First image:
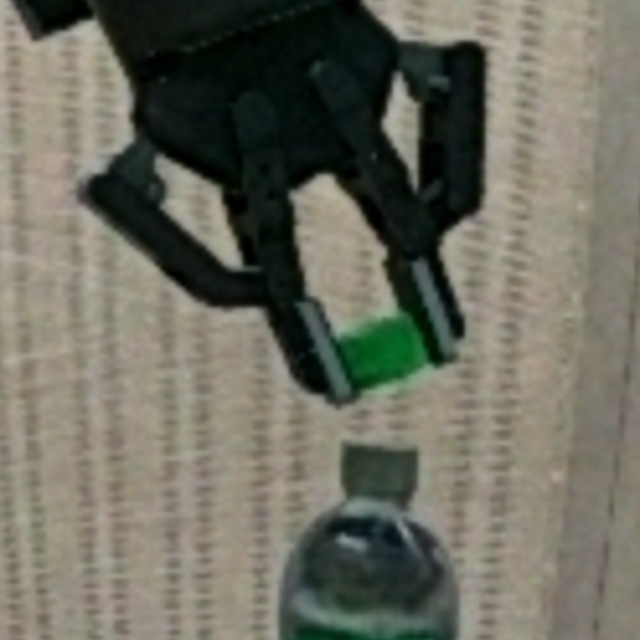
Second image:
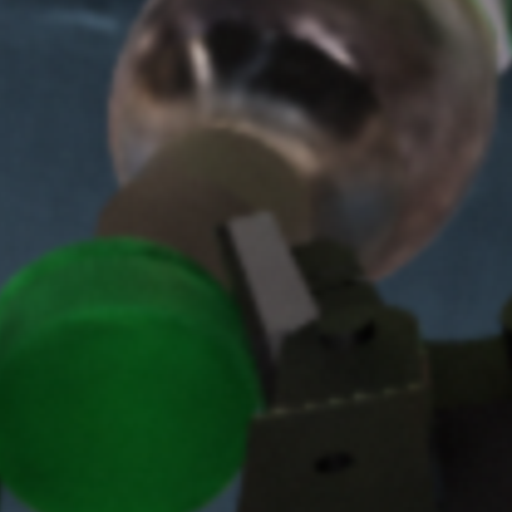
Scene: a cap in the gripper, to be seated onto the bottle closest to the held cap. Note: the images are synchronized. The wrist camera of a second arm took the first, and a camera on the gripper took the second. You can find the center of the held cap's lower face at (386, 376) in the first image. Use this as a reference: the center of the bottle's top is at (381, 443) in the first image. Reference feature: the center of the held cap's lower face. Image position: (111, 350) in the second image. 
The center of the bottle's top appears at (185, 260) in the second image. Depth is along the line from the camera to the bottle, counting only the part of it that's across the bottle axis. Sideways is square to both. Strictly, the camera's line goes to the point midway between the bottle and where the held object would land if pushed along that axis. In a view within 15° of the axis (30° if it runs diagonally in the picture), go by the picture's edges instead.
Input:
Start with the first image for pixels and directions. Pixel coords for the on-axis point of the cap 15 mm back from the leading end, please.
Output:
(369, 335)
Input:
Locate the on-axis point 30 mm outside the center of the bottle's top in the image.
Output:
(386, 356)
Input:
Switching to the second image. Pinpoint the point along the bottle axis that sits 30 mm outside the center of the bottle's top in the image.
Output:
(90, 381)
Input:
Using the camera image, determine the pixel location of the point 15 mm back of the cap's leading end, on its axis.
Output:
(118, 418)
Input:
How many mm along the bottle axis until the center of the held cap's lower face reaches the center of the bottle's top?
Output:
23.0 mm
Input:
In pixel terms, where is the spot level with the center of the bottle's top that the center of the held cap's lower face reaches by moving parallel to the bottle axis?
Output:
(182, 261)
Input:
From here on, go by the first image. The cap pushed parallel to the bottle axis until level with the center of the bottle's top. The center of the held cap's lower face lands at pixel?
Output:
(382, 443)
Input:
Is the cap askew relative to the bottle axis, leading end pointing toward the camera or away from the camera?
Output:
Away
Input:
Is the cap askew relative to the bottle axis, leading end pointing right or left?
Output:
Right
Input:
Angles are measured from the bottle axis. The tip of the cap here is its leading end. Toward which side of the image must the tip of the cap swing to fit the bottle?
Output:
Left
